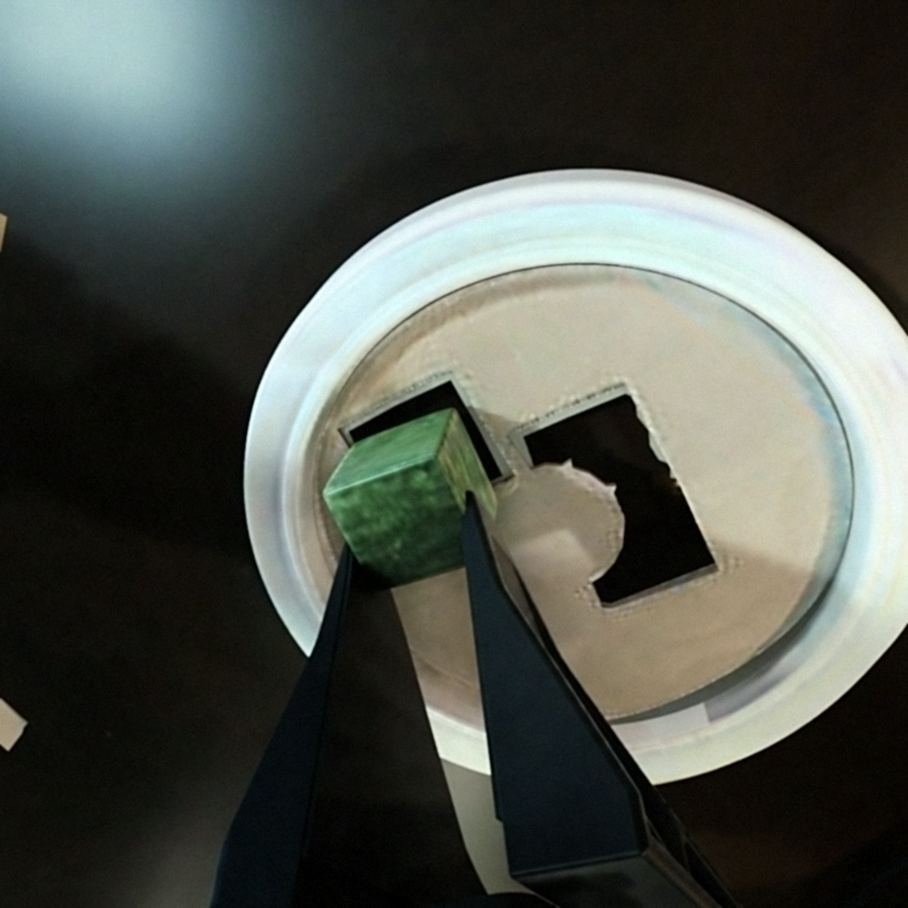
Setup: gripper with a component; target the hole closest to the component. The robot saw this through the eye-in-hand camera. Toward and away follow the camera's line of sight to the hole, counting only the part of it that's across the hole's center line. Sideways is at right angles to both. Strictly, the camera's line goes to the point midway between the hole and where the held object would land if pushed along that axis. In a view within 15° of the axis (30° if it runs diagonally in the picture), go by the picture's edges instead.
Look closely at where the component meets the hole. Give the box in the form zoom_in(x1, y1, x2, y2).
zoom_in(260, 290, 560, 590)
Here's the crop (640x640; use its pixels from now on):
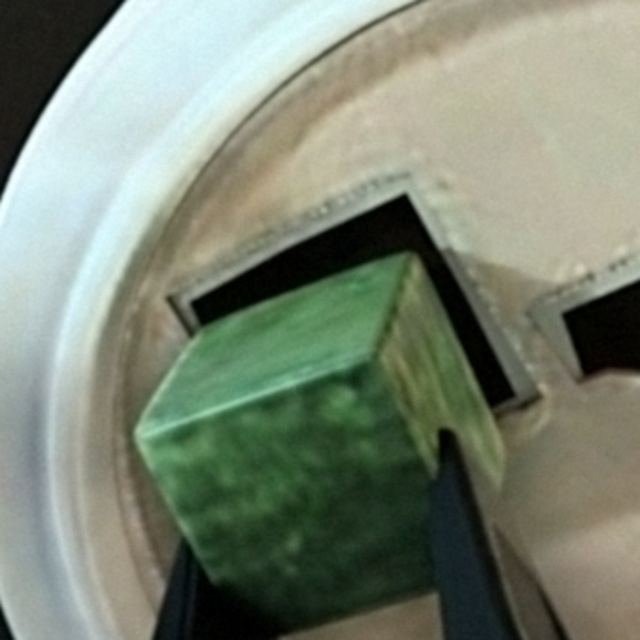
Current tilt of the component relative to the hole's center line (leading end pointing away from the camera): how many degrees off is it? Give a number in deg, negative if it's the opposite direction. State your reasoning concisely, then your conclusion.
If it were straight, the component would be seen about 28° from end-on
It's seen about 28° from end-on
Its tail end leans 28 - 28 = 0°
Answer: 0
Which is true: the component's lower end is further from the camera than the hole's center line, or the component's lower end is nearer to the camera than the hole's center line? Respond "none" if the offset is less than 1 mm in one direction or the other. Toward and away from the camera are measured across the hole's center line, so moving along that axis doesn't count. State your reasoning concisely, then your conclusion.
Leading end at (355, 386), hole at (349, 348)
Gap along the axis ≈ 3.4 mm
Pushed straight in, it lands at (359, 374)
Its miss has a component of 20.4 px further from the camera
Scale that way ≈ 7.08 px/mm
Offset = 20.4 / 7.08 = 2.9 mm
Answer: Further
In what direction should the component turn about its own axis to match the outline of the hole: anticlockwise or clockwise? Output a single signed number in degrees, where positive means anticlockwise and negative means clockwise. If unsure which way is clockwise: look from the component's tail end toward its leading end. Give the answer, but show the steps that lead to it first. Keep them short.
Across its leading end, its midline runs from (250, 422) to (464, 349)
Matched to the hole, that would run from (257, 434) to (458, 336)
So it's rolled about 7° clockwise
Answer: 7
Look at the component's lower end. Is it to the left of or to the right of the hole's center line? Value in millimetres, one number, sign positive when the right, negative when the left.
2.4
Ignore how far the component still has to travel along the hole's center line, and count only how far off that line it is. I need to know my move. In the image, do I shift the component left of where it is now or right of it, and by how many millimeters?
Left of it, 2.4 mm
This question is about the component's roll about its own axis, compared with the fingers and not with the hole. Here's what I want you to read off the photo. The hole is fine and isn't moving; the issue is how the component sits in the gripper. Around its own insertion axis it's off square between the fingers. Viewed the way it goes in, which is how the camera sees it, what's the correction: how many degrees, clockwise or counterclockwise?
2 degrees counterclockwise
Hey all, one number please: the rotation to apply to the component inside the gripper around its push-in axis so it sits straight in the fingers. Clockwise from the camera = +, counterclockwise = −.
-2°
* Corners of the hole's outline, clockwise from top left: (157, 298), (404, 165), (544, 399), (301, 511)
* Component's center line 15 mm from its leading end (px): (333, 443)
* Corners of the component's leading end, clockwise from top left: (198, 323), (417, 242), (510, 449), (299, 516)
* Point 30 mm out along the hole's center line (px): (300, 464)
